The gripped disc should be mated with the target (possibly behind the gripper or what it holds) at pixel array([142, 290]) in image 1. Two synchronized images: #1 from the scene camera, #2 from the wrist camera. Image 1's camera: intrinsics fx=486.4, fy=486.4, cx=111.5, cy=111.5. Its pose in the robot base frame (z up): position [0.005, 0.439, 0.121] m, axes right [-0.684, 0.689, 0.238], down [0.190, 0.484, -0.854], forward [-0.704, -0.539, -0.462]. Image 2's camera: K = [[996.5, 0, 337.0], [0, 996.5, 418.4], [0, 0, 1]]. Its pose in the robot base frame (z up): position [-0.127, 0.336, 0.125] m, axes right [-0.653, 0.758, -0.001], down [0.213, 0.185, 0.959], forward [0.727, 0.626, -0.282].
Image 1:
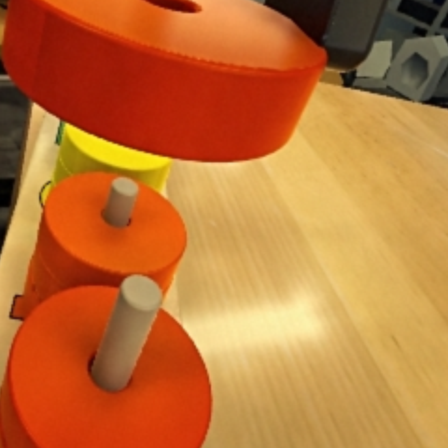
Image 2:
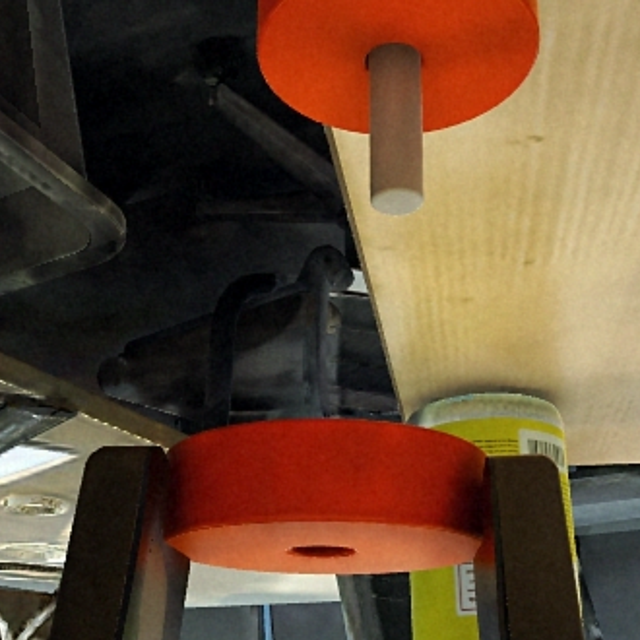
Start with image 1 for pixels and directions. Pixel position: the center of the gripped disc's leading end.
[148, 78]

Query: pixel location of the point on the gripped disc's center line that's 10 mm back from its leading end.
[171, 2]

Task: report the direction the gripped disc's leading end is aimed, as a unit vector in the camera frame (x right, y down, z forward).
[-0.23, 0.86, 0.46]

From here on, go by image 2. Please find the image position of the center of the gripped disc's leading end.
[327, 463]

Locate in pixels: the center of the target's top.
[397, 204]

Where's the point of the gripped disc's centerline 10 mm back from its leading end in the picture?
[326, 550]

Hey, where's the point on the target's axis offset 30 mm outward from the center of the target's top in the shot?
[401, 433]

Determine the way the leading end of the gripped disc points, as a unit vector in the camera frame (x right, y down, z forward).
[0.01, -0.96, 0.29]

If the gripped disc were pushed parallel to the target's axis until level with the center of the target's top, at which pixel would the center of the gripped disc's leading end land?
[328, 196]

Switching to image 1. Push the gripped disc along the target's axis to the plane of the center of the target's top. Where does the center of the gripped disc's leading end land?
[90, 268]

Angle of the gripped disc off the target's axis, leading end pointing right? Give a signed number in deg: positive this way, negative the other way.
0

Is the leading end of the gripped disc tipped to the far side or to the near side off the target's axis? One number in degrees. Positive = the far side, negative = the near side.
0

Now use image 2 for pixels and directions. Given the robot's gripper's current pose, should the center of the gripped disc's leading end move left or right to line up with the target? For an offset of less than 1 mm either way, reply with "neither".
Right

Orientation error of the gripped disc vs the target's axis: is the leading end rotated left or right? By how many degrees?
0°

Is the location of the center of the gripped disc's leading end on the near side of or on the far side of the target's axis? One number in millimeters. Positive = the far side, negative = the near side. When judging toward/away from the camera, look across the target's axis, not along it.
-2.3

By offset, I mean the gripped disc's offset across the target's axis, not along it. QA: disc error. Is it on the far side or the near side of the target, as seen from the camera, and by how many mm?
Near side, 2.3 mm
